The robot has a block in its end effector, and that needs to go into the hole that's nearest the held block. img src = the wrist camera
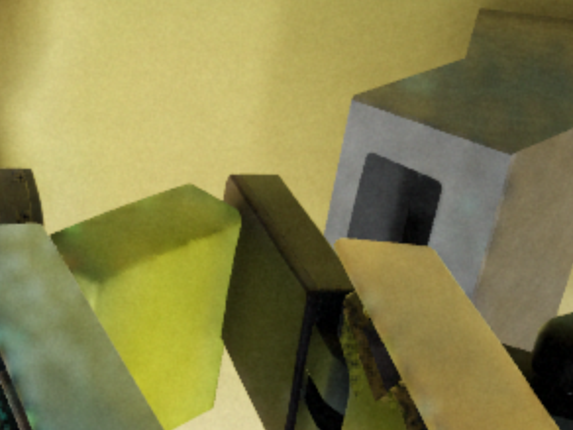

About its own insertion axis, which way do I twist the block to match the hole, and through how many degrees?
Counterclockwise, through 2 degrees.
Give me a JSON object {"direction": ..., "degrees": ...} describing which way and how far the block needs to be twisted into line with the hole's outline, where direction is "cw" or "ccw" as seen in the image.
{"direction": "ccw", "degrees": 2}
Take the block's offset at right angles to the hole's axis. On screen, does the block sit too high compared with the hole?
Yes
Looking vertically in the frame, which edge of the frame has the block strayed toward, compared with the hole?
The top edge
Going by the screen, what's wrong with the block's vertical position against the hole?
It's high
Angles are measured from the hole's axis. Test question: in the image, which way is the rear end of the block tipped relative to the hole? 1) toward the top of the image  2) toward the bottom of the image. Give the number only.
2
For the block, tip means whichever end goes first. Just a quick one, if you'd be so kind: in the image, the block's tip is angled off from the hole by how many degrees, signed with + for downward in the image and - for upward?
-2°
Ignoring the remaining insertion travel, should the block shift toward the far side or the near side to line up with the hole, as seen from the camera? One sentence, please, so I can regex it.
It should shift toward the far side.
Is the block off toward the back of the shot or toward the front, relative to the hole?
Toward the front
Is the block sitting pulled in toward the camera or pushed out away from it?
Pulled in toward the camera, 4.8 mm.
